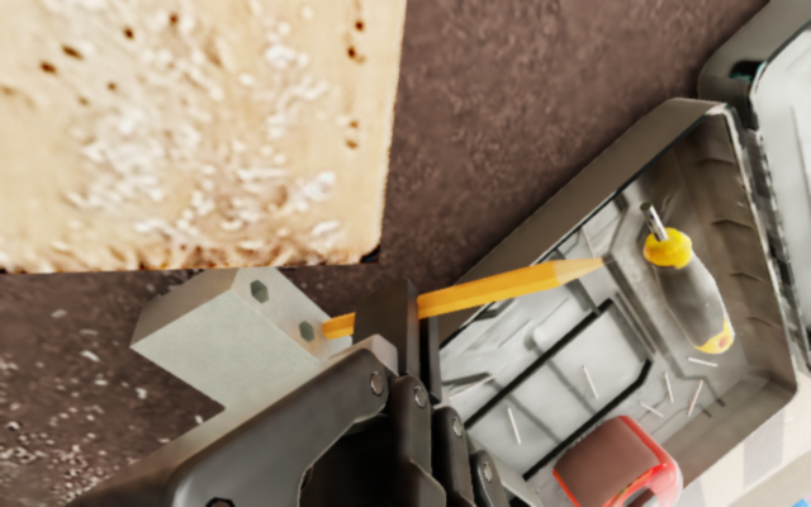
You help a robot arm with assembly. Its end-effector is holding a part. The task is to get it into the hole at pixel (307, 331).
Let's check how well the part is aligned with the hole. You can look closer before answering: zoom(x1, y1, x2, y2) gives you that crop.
zoom(270, 260, 400, 390)
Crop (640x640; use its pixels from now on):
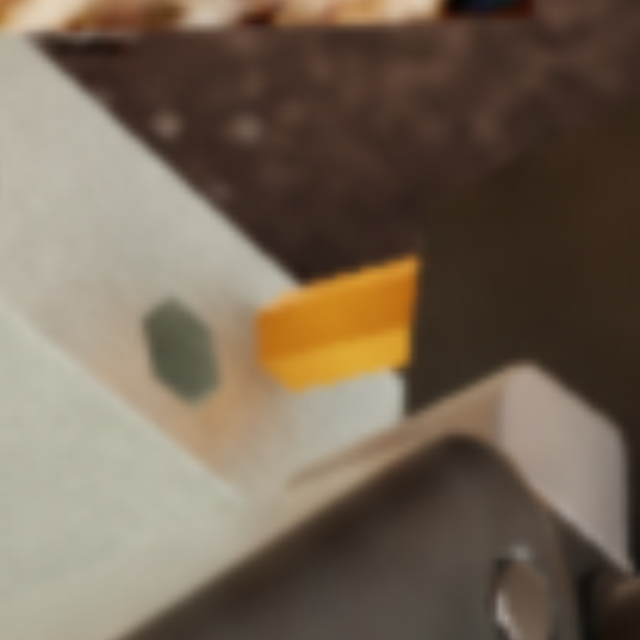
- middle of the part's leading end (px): x=288, y=341
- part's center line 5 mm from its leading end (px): x=336, y=329
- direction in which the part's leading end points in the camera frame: [-0.81, 0.27, 0.52]
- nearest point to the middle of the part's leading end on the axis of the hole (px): x=204, y=341
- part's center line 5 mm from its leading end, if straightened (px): x=339, y=316
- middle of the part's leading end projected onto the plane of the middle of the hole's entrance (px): x=267, y=351
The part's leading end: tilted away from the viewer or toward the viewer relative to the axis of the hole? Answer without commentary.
away
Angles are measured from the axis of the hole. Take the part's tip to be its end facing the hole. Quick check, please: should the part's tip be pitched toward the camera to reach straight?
Yes
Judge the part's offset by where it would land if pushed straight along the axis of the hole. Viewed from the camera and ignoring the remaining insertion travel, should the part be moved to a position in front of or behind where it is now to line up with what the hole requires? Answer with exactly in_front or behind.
in_front
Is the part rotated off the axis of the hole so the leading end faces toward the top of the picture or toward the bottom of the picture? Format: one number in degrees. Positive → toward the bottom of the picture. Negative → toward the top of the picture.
-9
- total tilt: 14°
